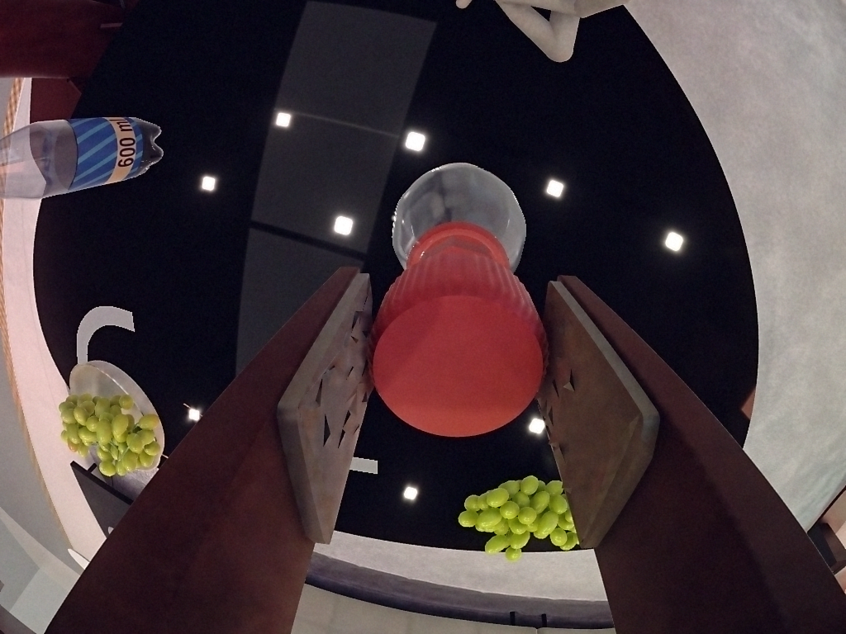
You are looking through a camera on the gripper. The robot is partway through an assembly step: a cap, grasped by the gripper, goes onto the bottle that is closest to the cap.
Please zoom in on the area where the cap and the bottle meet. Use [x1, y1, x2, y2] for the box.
[280, 90, 600, 410]
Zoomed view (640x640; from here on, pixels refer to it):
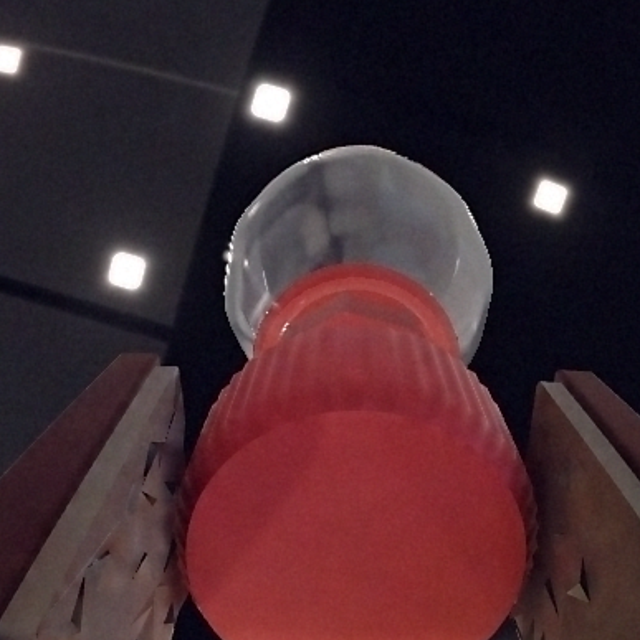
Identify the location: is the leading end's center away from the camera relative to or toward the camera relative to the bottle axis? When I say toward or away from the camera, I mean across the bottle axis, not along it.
toward
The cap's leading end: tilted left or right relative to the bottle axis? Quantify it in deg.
1° left
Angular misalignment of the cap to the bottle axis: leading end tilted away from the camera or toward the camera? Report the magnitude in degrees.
3° toward
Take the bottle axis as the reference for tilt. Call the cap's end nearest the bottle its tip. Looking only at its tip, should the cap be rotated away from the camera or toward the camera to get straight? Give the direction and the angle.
Away from the camera, 3°
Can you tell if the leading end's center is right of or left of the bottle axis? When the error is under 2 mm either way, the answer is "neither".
neither
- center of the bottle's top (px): [355, 403]
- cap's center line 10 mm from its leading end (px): [355, 529]
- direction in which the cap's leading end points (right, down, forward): [0.07, -0.44, 0.90]
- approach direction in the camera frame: [0.09, -0.40, 0.91]
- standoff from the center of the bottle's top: 29 mm
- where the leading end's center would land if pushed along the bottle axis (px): [357, 381]
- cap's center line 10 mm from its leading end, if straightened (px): [353, 524]
